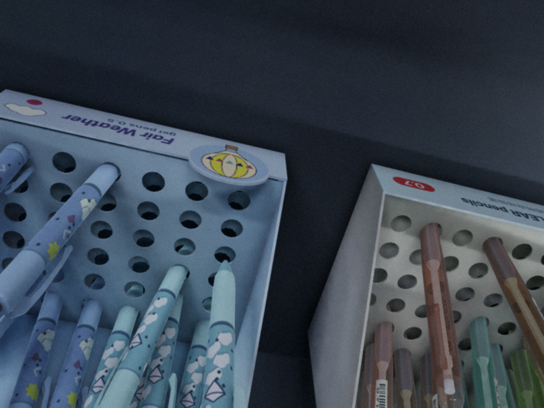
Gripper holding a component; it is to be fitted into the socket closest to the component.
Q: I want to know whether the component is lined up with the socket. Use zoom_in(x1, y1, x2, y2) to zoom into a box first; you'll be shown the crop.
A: zoom_in(170, 190, 280, 300)
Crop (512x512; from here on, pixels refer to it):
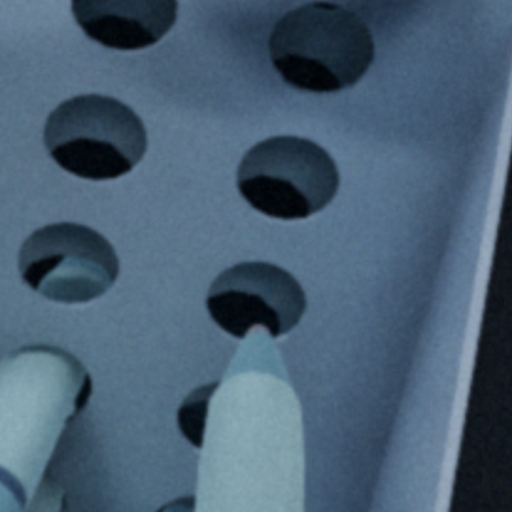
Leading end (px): [258, 333]
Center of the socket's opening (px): [287, 180]
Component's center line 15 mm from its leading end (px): [254, 417]
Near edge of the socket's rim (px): [290, 134]
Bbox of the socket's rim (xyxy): [236, 135, 339, 223]
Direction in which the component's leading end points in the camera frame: [-0.04, -0.48, 0.88]
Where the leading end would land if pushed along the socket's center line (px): [266, 208]
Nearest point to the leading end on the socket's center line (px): [281, 302]
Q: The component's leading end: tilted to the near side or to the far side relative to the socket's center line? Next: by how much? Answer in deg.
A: 1° to the near side
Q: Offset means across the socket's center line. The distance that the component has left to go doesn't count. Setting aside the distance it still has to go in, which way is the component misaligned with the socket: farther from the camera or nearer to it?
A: Farther
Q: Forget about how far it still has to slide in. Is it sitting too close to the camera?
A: No
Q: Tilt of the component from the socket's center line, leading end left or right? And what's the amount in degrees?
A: 0°
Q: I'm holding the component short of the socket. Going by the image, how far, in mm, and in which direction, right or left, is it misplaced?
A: 2.2 mm, left
